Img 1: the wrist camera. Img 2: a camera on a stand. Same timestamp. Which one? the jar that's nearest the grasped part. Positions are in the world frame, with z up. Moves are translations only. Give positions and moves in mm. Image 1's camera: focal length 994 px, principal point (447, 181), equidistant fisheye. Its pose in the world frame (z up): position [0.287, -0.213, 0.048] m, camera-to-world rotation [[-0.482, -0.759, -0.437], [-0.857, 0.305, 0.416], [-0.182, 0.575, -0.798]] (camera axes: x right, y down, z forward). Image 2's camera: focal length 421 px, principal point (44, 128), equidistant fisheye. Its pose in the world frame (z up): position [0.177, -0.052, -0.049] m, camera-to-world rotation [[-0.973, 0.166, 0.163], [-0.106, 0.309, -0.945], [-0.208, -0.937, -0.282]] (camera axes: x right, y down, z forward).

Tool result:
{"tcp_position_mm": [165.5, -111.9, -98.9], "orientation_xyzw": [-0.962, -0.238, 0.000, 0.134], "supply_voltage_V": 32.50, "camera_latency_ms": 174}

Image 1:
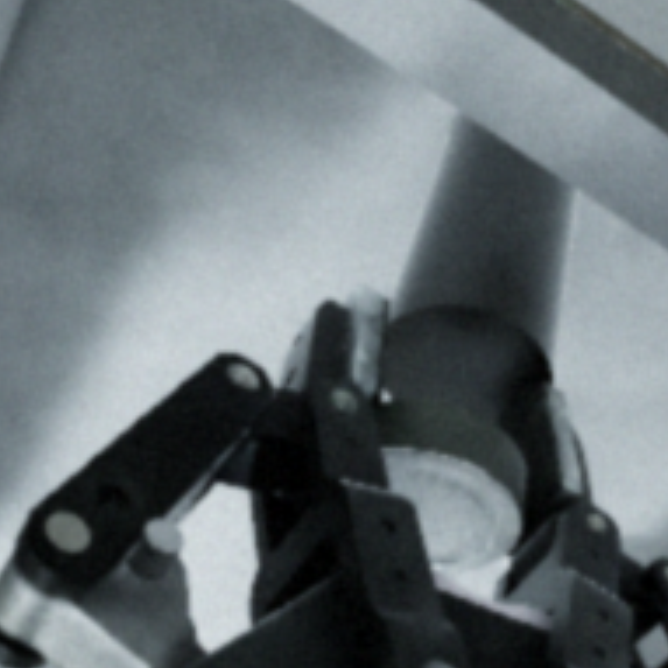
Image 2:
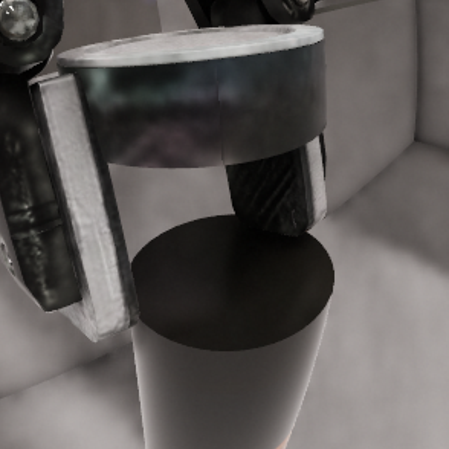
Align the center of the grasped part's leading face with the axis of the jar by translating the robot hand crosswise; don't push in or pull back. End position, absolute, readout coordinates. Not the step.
[160.7, -112.0, -98.9]
